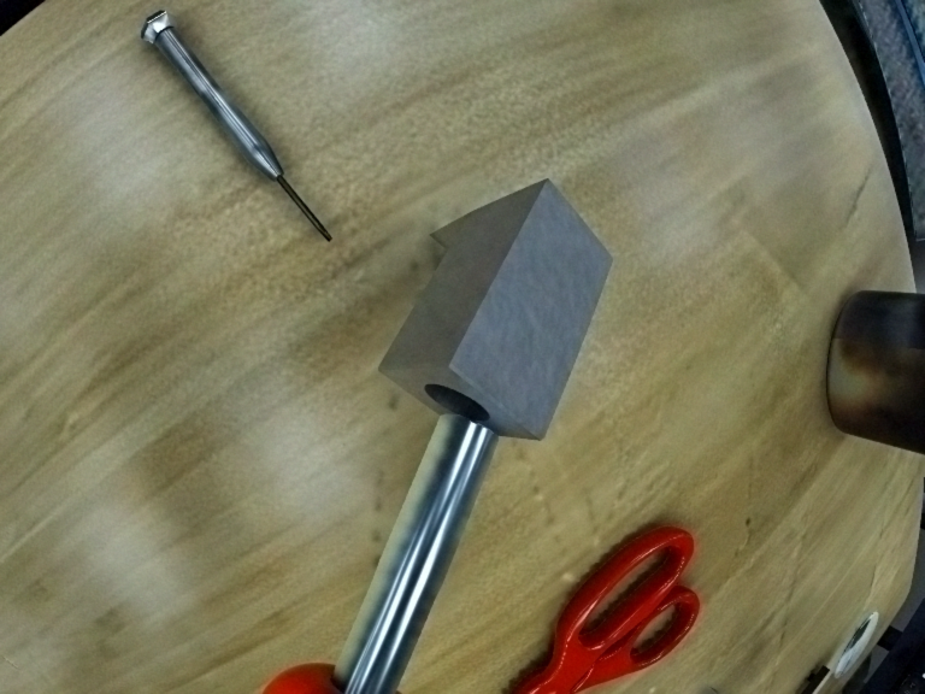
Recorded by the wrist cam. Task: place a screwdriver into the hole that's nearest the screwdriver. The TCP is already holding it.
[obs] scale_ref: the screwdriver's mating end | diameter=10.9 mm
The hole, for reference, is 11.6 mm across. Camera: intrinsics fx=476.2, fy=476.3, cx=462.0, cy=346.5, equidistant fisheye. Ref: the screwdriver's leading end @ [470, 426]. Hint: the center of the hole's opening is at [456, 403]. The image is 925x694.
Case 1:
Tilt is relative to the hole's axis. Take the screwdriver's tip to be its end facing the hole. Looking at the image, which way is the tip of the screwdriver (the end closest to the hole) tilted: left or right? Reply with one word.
left
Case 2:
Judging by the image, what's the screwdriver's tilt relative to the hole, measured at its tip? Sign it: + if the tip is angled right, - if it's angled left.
-4°
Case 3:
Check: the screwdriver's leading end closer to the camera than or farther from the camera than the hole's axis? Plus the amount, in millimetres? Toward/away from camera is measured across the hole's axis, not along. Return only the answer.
Farther, 5.9 mm
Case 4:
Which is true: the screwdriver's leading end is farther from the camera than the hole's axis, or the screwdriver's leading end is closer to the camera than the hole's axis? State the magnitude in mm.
Farther, 5.9 mm
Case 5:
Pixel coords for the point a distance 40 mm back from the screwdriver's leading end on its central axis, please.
[379, 644]
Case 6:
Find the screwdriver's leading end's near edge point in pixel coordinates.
[474, 419]
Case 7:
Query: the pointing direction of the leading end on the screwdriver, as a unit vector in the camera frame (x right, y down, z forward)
[0.37, -0.85, 0.38]
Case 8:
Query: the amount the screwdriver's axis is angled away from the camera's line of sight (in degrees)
76 deg
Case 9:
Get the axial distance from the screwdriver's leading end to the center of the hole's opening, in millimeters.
0.9 mm
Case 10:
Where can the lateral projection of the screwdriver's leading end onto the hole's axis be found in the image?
[454, 407]
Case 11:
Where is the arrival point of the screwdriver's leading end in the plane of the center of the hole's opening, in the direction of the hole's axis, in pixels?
[472, 421]
